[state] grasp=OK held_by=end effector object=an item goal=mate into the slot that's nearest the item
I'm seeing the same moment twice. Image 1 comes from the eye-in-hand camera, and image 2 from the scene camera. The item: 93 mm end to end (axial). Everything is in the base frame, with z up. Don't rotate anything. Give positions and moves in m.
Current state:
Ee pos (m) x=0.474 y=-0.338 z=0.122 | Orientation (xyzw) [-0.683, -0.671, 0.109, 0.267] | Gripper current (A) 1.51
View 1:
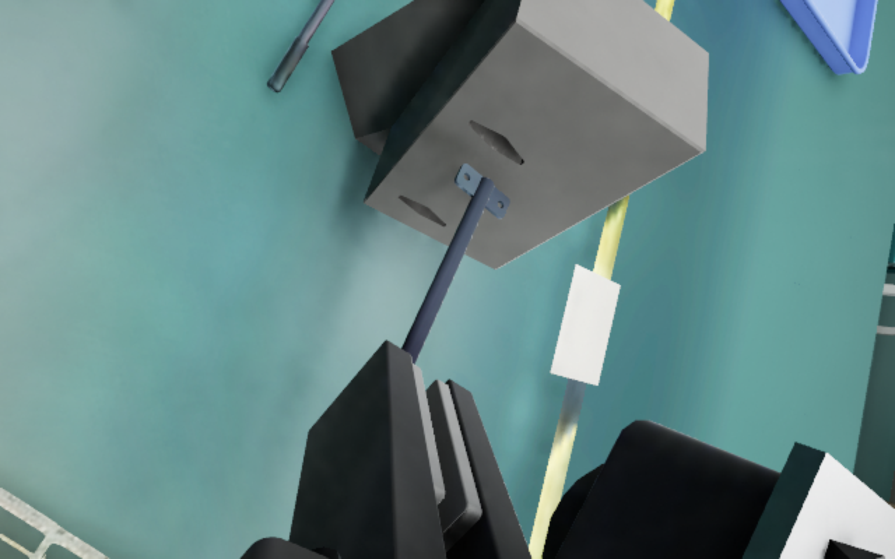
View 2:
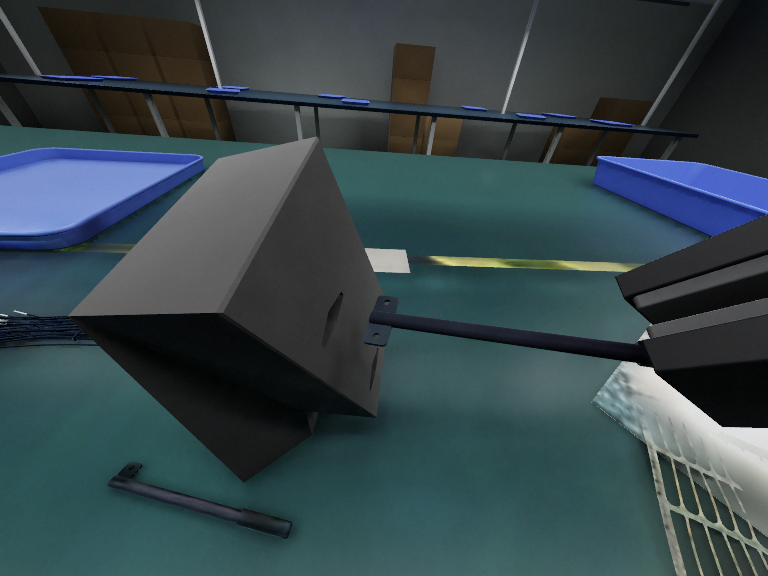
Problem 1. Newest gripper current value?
1.51 A
